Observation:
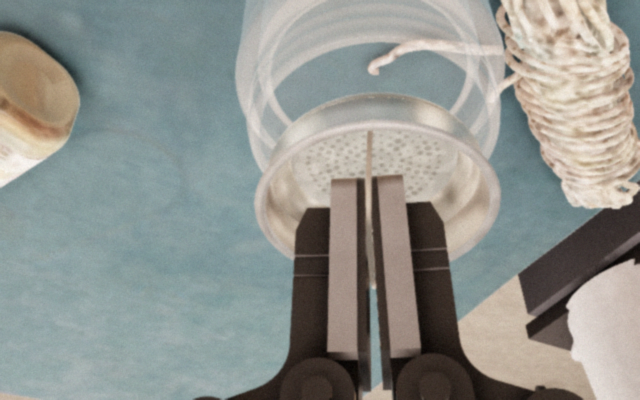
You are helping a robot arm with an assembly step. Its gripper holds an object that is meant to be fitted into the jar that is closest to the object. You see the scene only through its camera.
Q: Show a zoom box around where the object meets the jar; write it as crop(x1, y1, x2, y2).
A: crop(210, 0, 590, 380)
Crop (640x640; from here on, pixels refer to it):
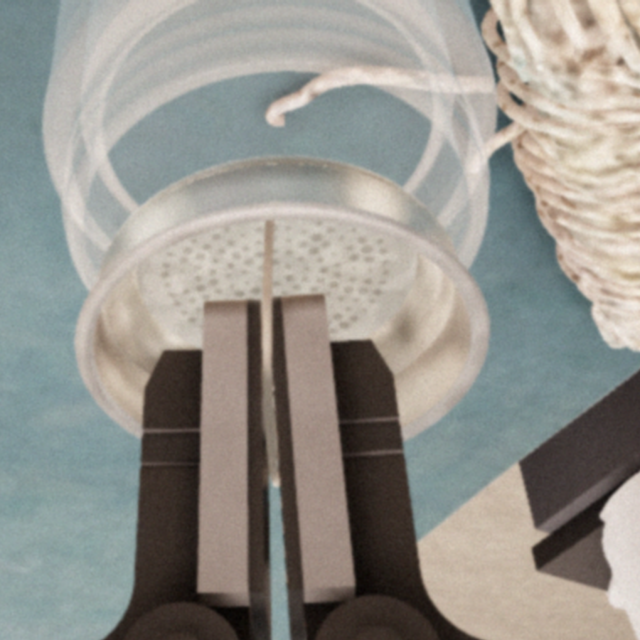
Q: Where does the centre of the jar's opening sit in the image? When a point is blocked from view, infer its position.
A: (275, 236)
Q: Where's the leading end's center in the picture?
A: (275, 272)
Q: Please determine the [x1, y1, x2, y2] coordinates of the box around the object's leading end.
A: [115, 147, 437, 371]
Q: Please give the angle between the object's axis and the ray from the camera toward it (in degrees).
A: 46.2
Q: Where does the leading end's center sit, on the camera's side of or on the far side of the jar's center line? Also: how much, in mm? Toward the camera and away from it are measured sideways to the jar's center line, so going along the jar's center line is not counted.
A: 1 mm to the far side
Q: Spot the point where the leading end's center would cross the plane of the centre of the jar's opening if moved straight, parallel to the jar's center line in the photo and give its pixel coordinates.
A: (272, 239)
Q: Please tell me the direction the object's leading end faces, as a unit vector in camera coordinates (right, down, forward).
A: [0.01, -0.76, 0.65]
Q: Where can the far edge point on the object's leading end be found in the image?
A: (283, 371)
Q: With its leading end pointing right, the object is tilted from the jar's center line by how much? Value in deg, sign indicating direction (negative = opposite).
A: 0.9
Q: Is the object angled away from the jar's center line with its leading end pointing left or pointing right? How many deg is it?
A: 0.9 degrees right
